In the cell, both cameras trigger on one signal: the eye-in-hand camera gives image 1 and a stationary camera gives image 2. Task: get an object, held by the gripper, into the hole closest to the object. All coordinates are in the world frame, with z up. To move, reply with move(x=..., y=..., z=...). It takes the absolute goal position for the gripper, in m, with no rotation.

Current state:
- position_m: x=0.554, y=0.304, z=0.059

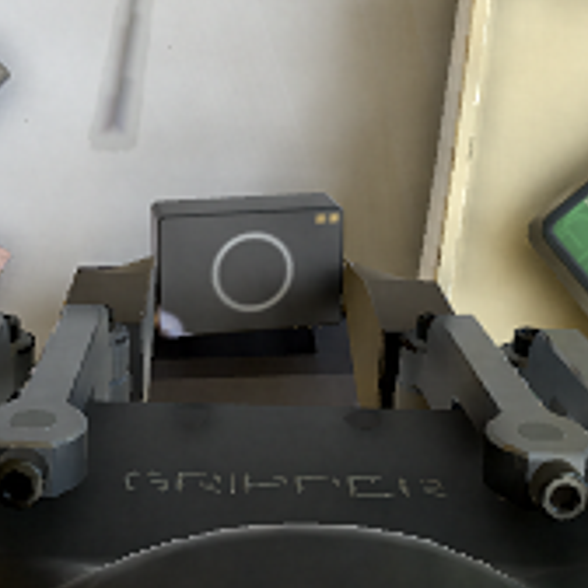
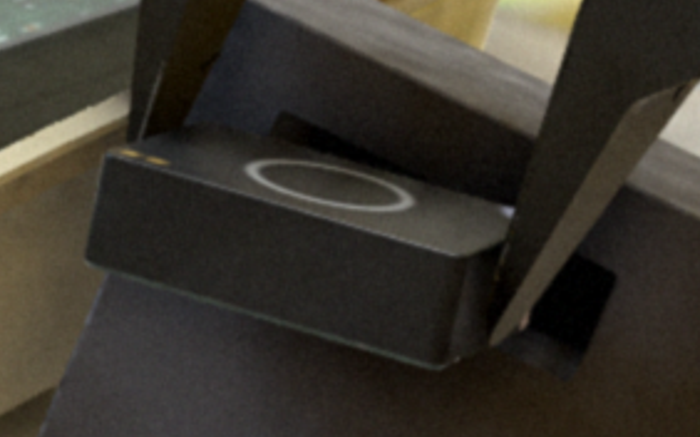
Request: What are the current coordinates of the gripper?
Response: x=0.554, y=0.304, z=0.059
